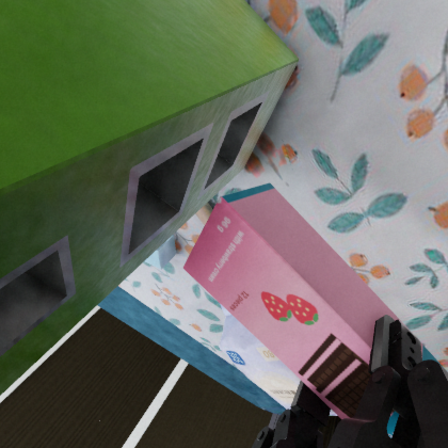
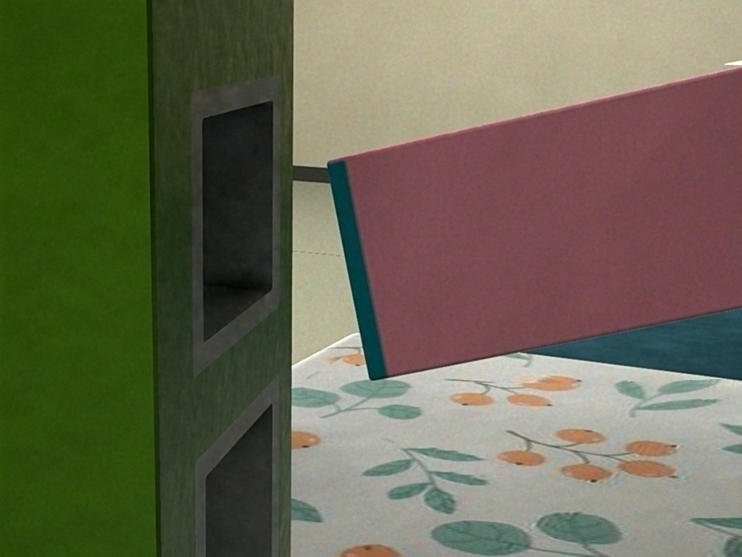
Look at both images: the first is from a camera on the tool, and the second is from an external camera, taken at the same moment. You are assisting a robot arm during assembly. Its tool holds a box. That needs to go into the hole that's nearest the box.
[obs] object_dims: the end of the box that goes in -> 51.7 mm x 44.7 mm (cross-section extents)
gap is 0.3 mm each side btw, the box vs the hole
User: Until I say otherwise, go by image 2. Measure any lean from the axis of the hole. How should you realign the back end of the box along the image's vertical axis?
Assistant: Tilt it down
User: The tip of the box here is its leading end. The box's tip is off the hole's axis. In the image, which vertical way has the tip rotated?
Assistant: Down
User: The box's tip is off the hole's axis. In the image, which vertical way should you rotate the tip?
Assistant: Up
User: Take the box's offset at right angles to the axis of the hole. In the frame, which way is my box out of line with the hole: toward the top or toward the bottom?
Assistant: bottom
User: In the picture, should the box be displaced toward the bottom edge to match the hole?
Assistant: No
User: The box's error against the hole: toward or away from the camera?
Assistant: Away
